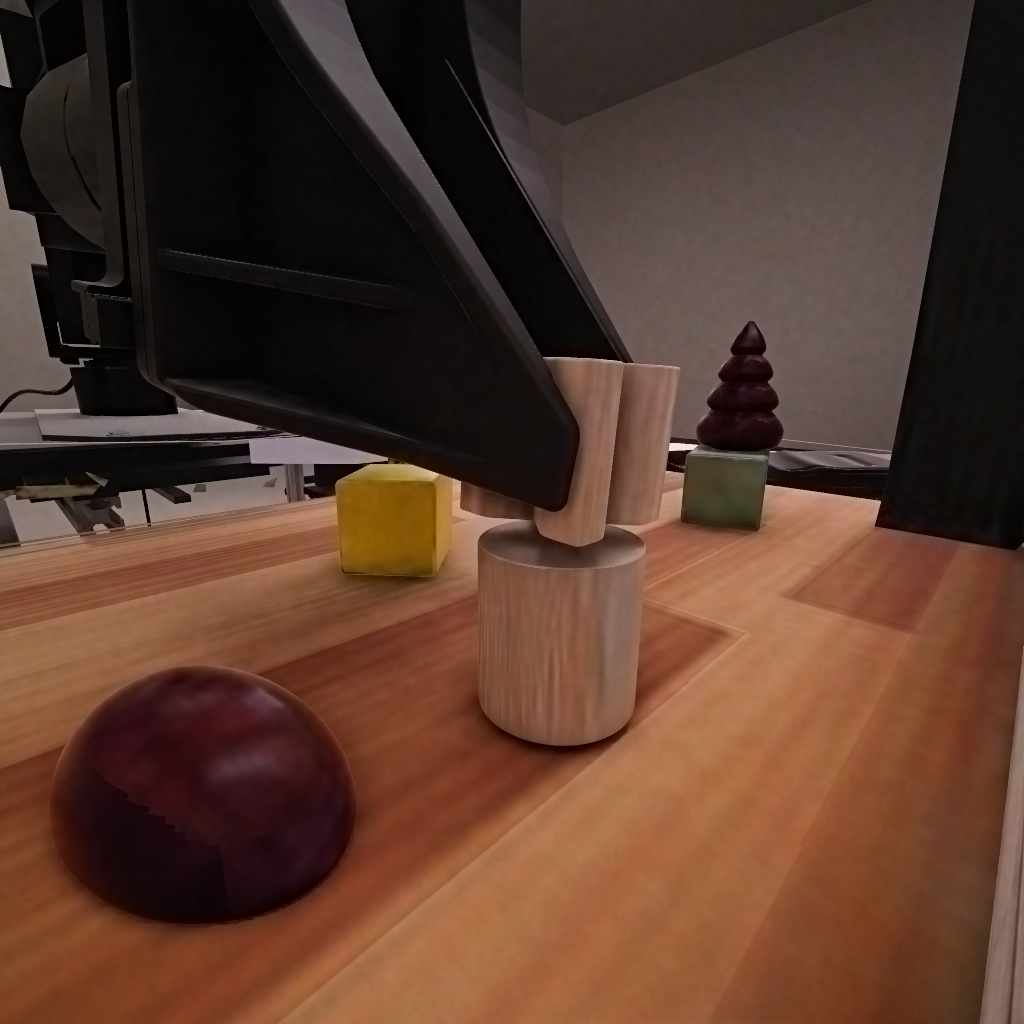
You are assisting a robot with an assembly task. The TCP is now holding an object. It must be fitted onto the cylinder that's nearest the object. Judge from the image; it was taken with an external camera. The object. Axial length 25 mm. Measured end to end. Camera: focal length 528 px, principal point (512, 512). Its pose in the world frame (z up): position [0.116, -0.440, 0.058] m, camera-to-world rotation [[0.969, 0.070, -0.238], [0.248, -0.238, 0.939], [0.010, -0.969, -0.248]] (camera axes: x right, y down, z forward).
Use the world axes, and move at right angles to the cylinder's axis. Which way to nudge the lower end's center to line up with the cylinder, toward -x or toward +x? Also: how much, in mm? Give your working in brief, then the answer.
Move to the right ≈ 0.3 mm, along [0.99, 0.15, 0.00]
Move further from the camera ≈ -0.4 mm, along [-0.15, 0.99, 0.00]
x: 0.3 × 0.99 + -0.4 × -0.15 = 0.4 mm
Answer: +x, 0.4 mm

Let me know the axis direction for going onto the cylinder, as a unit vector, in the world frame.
[0.00, 0.00, -1.00]

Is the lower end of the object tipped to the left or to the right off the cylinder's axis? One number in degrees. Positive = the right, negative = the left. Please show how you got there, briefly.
Lower end at (560, 514)
20 mm back along its center line: (571, 392)
If it were straight, that would be at (564, 392)
The difference has a component of 7.3 px to the right
At about 6.33 px/mm, that's 7.3 / 6.33 = 1.2 mm
Its back end leans asin(1.2 / 20) = 3° that way, so its lower end points to the left
Answer: -3

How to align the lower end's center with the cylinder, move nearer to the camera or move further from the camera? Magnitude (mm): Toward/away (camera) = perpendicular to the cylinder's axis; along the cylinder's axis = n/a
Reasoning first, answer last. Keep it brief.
Lower end at (560, 514), cylinder at (560, 539)
Gap along the axis ≈ 4.2 mm
Pushed straight on, it lands at (559, 538)
Its miss has a component of 0.7 px further from the camera
Scale that way ≈ 1.73 px/mm
Offset = 0.7 / 1.73 = 0.4 mm
Answer: Nearer, 0.4 mm
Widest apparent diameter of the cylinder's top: 169 px
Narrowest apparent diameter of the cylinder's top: 50 px
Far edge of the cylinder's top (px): (561, 517)
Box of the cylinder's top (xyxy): [477, 517, 646, 568]
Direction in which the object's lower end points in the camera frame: [-0.07, 0.96, 0.26]
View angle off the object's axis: 75°
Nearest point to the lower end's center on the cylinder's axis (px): (561, 515)
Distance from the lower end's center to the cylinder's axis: 0.5 mm
